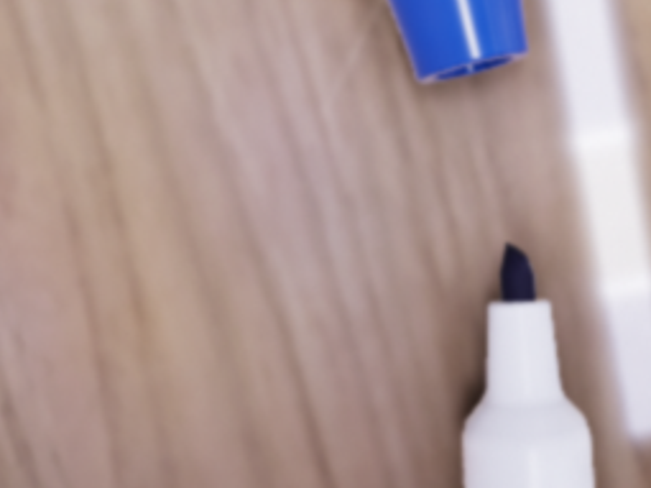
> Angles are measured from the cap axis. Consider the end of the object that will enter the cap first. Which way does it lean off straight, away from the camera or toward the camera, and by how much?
Away from the camera, 13°

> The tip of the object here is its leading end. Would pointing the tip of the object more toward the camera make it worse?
No

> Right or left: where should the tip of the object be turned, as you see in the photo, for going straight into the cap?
left

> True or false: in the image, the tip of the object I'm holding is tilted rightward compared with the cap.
True
